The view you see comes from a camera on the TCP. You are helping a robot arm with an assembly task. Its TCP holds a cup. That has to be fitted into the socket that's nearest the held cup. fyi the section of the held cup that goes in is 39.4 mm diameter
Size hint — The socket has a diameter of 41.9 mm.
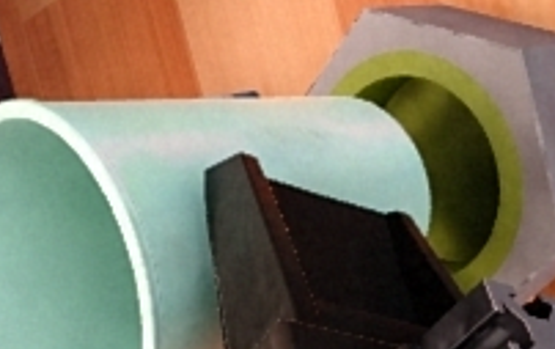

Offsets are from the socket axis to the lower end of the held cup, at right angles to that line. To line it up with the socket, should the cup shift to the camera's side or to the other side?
the camera's side

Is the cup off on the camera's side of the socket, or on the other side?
the other side
